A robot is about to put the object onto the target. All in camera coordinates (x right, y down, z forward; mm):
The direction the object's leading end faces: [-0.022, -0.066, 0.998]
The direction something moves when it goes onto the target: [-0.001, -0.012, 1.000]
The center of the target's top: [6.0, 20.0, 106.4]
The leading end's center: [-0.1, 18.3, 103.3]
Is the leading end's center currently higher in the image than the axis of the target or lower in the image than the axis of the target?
higher

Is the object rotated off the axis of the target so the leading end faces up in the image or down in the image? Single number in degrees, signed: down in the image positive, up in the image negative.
-3

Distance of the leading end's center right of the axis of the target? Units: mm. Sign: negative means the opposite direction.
-6.2

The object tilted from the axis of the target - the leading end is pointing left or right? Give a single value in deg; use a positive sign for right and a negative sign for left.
-1
